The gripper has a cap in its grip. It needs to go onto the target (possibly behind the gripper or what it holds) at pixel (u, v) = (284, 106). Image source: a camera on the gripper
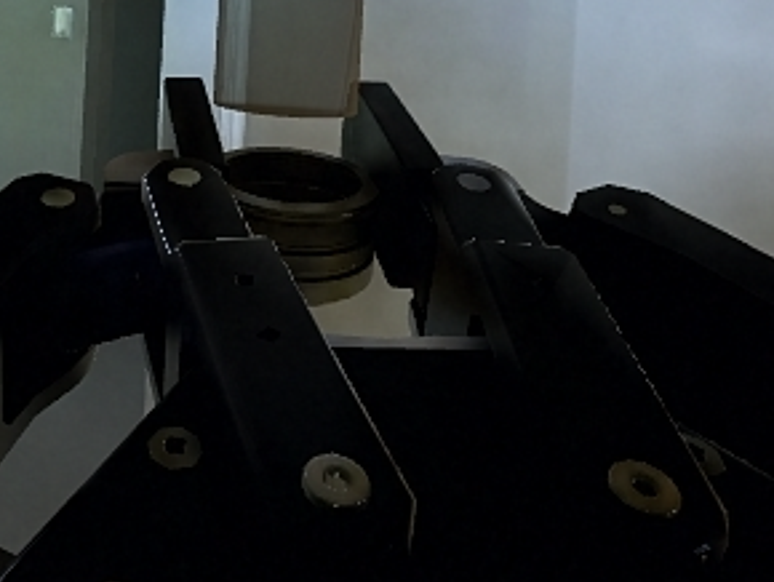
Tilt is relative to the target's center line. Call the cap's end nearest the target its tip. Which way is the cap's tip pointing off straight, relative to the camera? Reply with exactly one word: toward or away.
toward
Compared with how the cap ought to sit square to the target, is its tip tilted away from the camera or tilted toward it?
Toward it
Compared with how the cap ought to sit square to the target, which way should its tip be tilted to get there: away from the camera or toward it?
Away from the camera
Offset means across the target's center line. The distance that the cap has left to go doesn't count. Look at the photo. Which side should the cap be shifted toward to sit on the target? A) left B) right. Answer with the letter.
A
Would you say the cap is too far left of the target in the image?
No
